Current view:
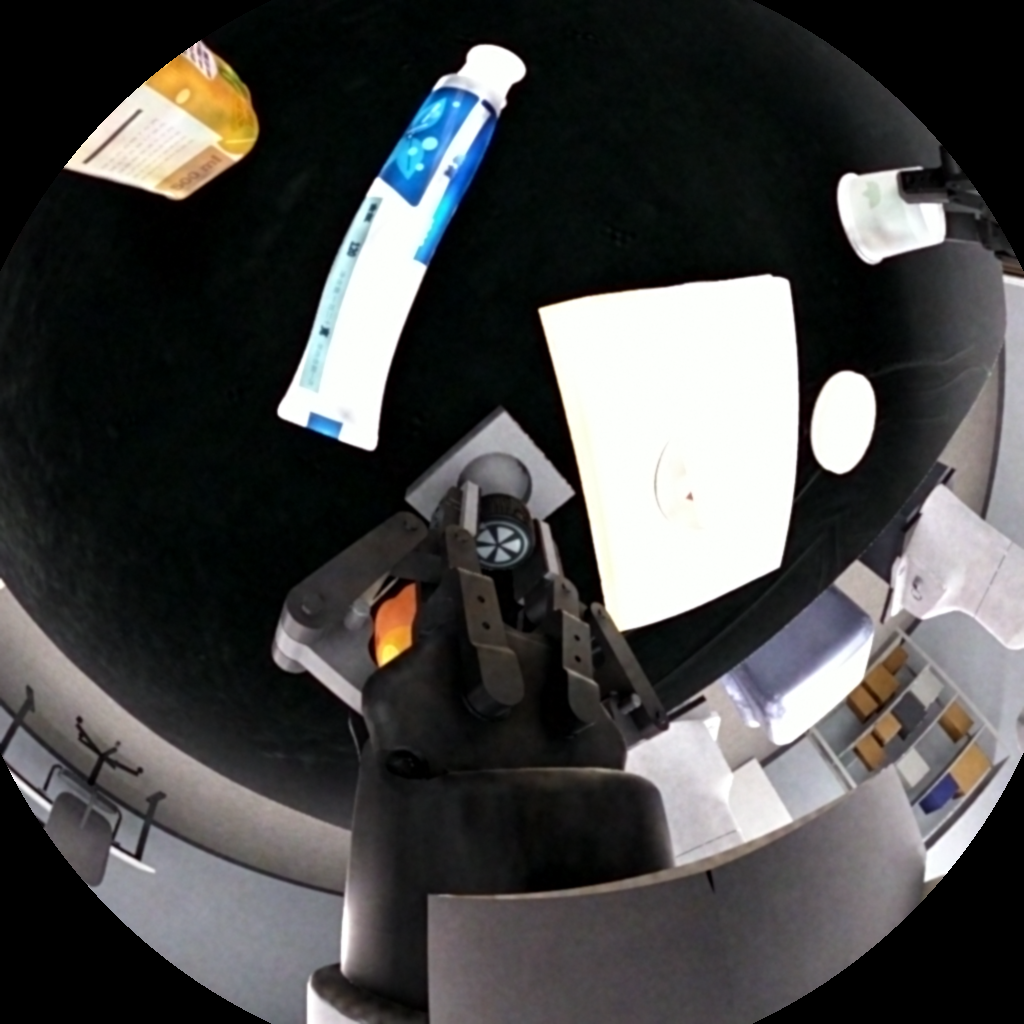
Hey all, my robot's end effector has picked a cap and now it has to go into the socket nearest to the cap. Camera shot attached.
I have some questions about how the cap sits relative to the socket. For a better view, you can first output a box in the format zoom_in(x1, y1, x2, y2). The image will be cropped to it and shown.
zoom_in(420, 410, 590, 580)
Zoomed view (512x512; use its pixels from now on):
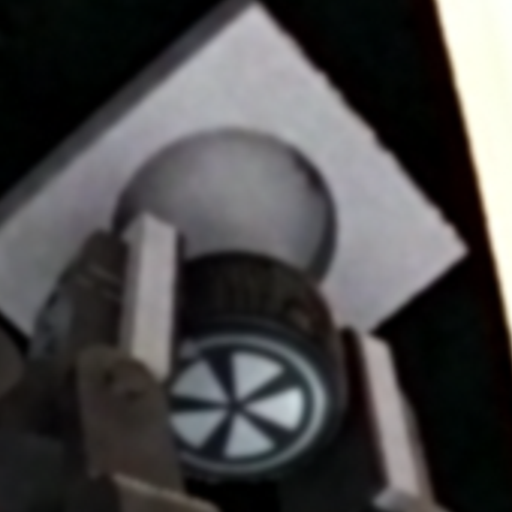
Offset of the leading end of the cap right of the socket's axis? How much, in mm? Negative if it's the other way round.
-3.2
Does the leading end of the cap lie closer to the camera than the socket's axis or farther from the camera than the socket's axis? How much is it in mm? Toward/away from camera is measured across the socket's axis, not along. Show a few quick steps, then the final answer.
Leading end at (234, 338), socket at (225, 237)
Gap along the axis ≈ 15.2 mm
Pushed straight in, it lands at (221, 295)
Its miss has a component of 54.0 px farther from the camera
Scale that way ≈ 5.64 px/mm
Offset = 54.0 / 5.64 = 9.6 mm
Answer: 9.6 mm farther
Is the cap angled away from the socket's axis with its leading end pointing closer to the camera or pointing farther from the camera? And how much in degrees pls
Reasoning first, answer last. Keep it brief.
If it were straight, the cap would be seen about 29° from end-on
It's seen about 36° from end-on
Its rear end leans 36 - 29 = 7° farther from the camera, so its leading end points closer to the camera
Answer: 7° closer
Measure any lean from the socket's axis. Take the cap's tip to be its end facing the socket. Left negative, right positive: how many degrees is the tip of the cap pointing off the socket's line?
9°
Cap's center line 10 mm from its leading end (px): (234, 379)
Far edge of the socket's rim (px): (254, 335)
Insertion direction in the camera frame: [-0.16, -0.44, 0.88]
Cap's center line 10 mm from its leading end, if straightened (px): (243, 370)
